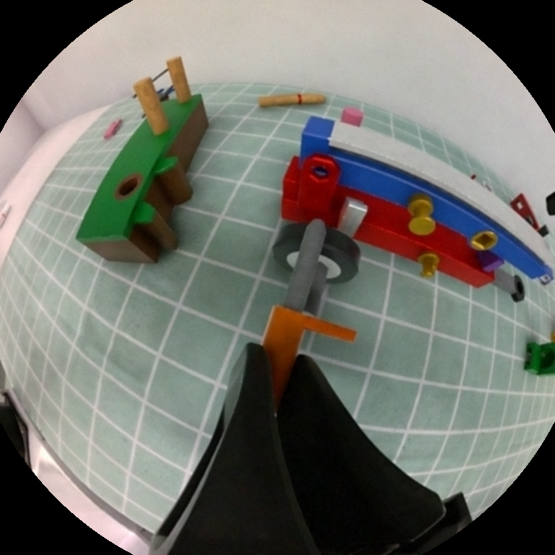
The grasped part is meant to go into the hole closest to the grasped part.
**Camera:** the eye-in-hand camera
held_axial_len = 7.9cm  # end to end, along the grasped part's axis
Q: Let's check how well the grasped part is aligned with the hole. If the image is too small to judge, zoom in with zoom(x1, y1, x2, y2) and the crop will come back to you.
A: zoom(220, 140, 390, 310)
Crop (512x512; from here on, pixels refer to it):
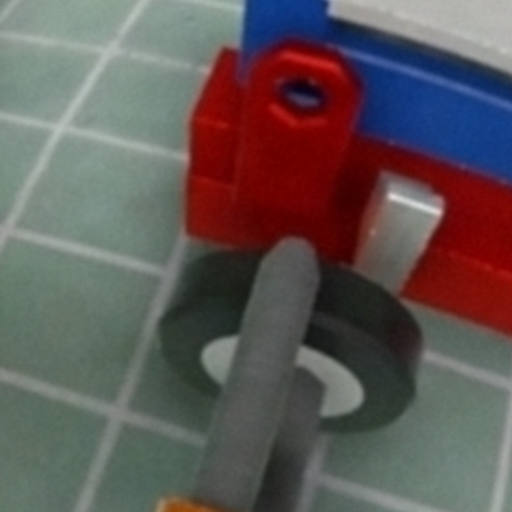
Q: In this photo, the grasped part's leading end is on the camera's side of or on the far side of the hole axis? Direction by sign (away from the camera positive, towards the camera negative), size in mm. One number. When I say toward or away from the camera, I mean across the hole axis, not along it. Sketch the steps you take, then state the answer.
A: Leading end at (297, 245), hole at (300, 103)
Gap along the axis ≈ 29.7 mm
Pushed straight in, it lands at (334, 104)
Its miss has a component of 7.9 px towards the camera
Scale that way ≈ 4.41 px/mm
Offset = 7.9 / 4.41 = 1.8 mm
Answer: -1.8
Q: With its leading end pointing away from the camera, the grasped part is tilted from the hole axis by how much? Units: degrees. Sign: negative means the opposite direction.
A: -9
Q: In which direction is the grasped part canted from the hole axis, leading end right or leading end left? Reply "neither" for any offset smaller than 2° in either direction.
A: neither
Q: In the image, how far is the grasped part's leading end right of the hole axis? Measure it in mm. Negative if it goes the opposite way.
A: 5.4
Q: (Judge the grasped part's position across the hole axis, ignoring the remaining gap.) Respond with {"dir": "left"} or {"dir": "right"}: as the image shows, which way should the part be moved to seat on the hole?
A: {"dir": "left"}
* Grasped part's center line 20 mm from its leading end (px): (257, 382)
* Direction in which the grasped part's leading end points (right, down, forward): [0.31, -0.94, 0.16]
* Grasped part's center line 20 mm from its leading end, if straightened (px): (261, 375)
